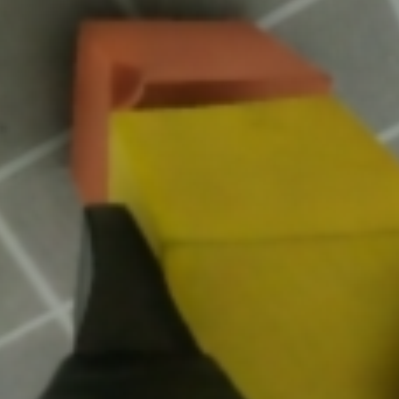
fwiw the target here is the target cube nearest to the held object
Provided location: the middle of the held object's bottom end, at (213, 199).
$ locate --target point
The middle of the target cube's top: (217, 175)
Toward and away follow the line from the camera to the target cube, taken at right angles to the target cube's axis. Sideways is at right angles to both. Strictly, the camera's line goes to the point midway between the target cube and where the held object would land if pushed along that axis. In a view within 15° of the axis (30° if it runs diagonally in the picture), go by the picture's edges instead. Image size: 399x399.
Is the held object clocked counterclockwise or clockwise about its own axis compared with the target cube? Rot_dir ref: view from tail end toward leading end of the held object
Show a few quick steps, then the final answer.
Across its leading end, its midline runs from (106, 203) to (321, 194)
Matched to the target cube, that would run from (106, 197) to (320, 200)
So it's rolled about 4° counterclockwise
Answer: counterclockwise
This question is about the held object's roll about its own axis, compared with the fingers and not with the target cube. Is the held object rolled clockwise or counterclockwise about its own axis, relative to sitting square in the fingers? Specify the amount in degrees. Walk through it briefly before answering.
Across its leading end, its midline runs from (106, 203) to (321, 194)
Square in the fingers, that would run from (107, 194) to (319, 204)
So it's rolled about 6° counterclockwise
Answer: counterclockwise, 6°
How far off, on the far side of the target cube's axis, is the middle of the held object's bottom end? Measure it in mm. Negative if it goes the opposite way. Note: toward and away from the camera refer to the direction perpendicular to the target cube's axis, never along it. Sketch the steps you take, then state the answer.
Leading end at (213, 199), target cube at (217, 175)
Gap along the axis ≈ 8.0 mm
Pushed straight on, it lands at (196, 175)
Its miss has a component of 11.5 px to the near side
Scale that way ≈ 5.01 px/mm
Offset = 11.5 / 5.01 = 2.3 mm
Answer: -2.3
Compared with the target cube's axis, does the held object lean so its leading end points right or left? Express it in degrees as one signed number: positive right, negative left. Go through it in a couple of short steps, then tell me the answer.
Leading end at (213, 199)
30 mm back along its center line: (277, 322)
If it were straight, that would be at (298, 317)
The difference has a component of 20.3 px left
At about 8.03 px/mm, that's 20.3 / 8.03 = 2.5 mm
Its tail end leans asin(2.5 / 30) = 5° that way, so its leading end points right
Answer: 5
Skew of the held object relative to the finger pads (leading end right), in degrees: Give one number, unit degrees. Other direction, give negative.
0
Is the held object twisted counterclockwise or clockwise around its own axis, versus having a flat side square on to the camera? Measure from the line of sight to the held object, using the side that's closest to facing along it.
clockwise
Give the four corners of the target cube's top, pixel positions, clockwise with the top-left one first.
(121, 82), (337, 76), (303, 258), (106, 265)
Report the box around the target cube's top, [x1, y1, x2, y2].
[106, 76, 337, 265]
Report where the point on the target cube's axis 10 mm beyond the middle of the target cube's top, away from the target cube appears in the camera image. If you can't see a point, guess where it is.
(240, 205)
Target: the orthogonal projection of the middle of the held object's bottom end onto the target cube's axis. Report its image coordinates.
(235, 198)
